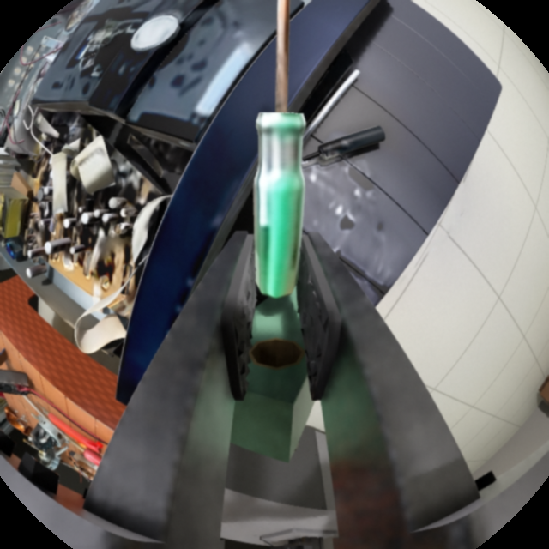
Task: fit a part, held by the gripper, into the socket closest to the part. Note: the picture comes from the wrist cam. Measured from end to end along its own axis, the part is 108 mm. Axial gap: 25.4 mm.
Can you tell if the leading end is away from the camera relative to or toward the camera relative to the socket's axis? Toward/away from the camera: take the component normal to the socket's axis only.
Away
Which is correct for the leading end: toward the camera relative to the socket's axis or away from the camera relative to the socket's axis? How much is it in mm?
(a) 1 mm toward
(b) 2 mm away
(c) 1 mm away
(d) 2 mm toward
b
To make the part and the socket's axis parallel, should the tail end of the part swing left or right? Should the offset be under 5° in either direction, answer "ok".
ok
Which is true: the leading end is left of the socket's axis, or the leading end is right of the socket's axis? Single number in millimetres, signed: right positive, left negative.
0
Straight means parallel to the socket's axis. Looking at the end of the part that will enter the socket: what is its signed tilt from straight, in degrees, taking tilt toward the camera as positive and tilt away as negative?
-25°
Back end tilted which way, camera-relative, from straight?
Toward the camera.
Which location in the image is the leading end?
[276, 287]
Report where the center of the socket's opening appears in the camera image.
[276, 352]
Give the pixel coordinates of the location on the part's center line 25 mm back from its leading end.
[278, 221]
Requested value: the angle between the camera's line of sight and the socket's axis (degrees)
56°
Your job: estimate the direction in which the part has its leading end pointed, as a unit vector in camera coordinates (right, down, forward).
[-0.02, 0.77, 0.64]
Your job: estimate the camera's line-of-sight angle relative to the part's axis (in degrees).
47°
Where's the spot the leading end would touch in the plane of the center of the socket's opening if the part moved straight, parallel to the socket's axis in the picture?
[276, 349]
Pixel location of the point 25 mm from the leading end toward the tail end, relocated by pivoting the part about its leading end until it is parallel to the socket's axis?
[276, 212]
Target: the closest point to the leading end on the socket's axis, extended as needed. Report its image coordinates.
[276, 288]
